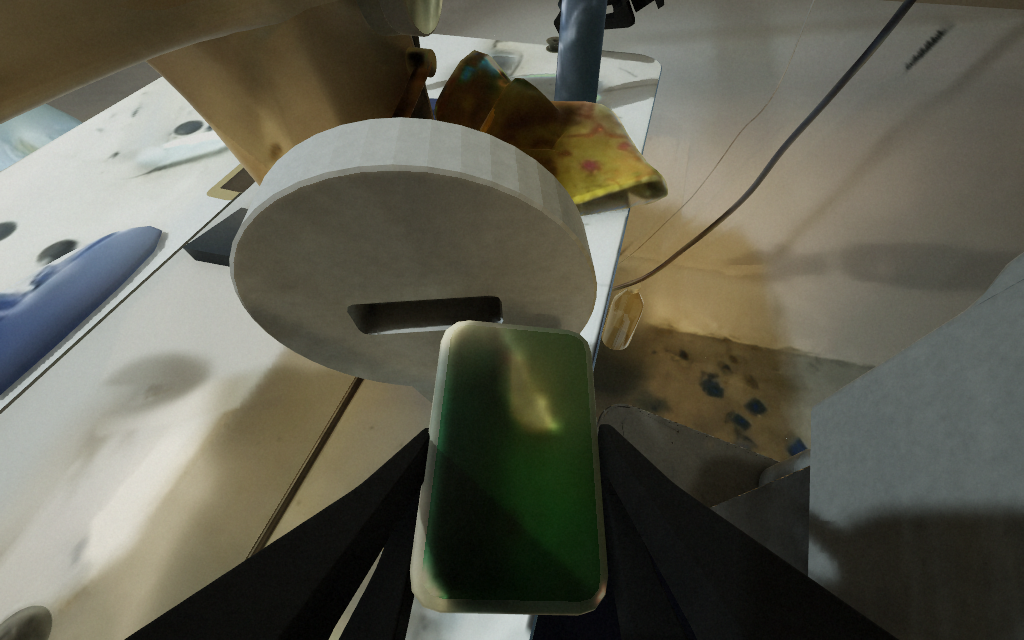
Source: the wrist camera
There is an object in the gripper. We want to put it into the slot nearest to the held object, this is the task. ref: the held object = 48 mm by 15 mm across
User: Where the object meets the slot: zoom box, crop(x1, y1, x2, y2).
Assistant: crop(170, 20, 790, 640)
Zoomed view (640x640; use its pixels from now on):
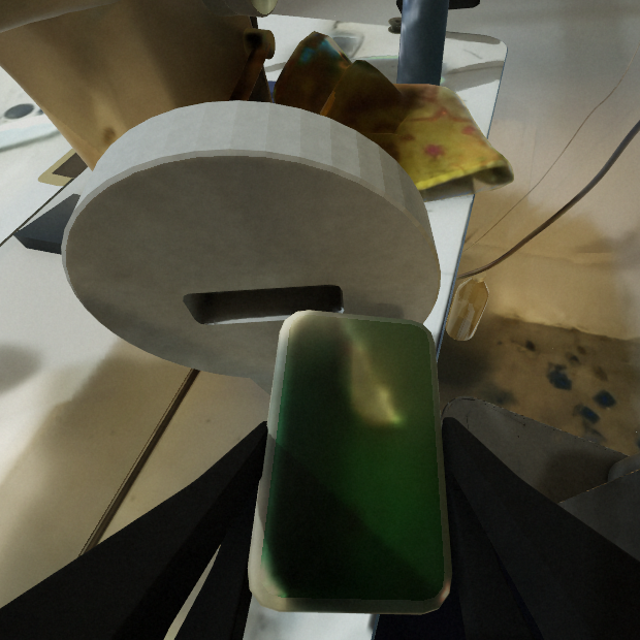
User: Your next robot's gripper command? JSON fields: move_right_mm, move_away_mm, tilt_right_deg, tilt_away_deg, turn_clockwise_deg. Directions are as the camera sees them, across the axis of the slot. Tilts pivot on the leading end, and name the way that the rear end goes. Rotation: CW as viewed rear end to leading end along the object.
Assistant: {"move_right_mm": -29.8, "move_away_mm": 2.9, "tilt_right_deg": 5, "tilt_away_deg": -5, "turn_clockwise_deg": -10}
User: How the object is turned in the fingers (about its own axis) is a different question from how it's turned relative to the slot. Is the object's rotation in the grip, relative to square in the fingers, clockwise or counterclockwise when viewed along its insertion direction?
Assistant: Clockwise
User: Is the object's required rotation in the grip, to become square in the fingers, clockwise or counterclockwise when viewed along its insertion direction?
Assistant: Counterclockwise
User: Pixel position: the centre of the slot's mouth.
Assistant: [266, 305]
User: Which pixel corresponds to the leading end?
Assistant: [357, 322]
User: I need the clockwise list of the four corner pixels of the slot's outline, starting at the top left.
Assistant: [178, 294], [341, 283], [344, 316], [198, 325]
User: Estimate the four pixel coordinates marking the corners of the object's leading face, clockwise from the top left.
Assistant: [294, 305], [425, 318], [413, 337], [293, 325]
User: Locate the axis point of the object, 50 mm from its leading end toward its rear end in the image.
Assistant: [352, 490]
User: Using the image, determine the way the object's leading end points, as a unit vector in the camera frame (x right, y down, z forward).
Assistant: [0.03, -0.87, 0.49]
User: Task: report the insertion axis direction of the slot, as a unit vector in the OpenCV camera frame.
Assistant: [-0.06, -0.82, 0.57]
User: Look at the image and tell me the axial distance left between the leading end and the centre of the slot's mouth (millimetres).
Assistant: 8.6 mm
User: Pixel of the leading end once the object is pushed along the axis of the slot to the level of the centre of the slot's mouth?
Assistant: [355, 300]
